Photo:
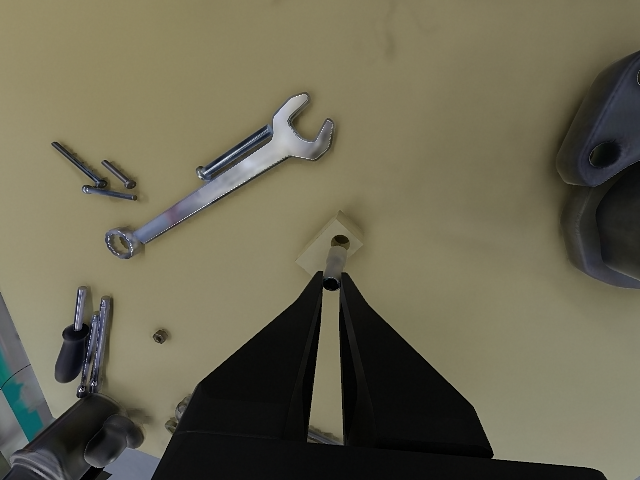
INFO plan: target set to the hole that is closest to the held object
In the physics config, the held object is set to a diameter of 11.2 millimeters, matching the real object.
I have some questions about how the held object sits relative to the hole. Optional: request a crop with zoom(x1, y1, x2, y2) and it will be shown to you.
zoom(320, 210, 420, 310)
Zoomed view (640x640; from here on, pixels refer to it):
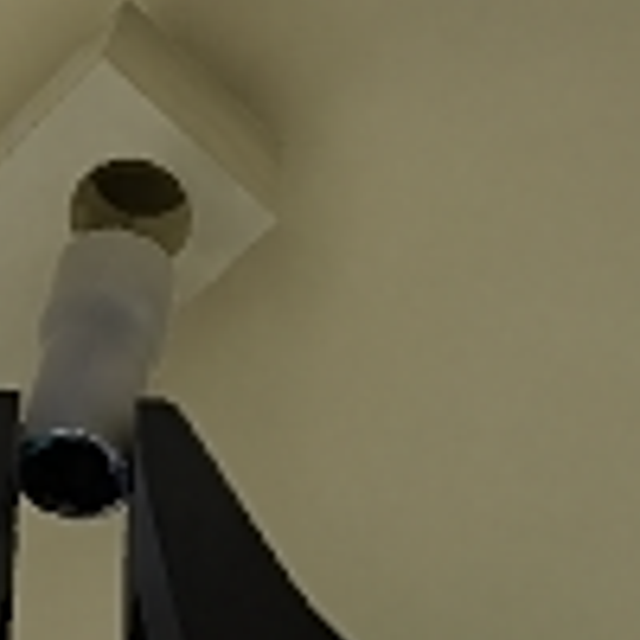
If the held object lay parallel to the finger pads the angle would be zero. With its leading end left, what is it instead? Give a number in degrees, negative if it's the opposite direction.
-8
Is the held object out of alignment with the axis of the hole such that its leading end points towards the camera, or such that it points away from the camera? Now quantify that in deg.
towards, 14°
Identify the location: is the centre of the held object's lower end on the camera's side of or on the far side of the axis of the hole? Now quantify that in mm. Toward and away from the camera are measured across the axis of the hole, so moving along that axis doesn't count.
far side, 2 mm
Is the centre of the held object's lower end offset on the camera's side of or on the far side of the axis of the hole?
far side
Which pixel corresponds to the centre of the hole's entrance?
(129, 216)
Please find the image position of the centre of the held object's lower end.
(116, 277)
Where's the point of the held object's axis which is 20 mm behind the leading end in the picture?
(80, 433)
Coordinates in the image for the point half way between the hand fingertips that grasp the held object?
(75, 451)
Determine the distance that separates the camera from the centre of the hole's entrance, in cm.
14.0 cm
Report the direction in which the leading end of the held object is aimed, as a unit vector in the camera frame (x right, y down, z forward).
[0.20, -0.57, 0.80]
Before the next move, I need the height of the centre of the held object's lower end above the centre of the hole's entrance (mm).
10 mm
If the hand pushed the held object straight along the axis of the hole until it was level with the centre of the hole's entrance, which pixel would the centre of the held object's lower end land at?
(128, 233)
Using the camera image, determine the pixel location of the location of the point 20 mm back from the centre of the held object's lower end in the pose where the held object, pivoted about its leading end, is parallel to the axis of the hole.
(87, 382)
